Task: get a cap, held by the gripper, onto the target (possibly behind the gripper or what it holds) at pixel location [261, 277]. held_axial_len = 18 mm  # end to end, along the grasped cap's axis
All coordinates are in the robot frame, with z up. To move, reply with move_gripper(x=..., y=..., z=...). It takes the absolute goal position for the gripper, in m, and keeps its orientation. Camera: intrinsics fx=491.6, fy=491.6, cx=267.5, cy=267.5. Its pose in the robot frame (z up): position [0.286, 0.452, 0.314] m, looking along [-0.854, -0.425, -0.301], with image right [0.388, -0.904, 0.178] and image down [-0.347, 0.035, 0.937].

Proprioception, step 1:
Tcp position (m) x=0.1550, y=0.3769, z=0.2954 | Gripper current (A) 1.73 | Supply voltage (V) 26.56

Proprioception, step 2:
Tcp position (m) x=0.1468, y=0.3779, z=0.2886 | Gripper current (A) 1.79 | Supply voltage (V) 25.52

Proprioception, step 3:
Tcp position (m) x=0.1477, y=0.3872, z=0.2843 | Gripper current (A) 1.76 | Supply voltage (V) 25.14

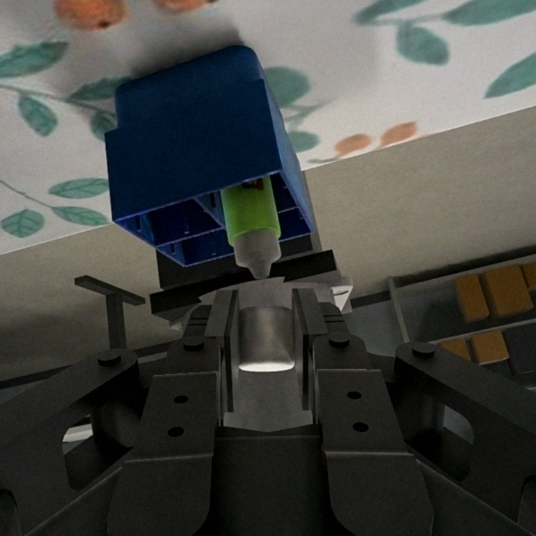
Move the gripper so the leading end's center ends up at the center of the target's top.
move_gripper(x=0.1516, y=0.3880, z=0.2735)
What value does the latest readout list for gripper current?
1.76 A
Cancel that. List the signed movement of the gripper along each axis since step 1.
x=-0.0073, y=0.0103, z=-0.0111
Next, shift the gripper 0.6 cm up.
move_gripper(x=0.1477, y=0.3872, z=0.2903)
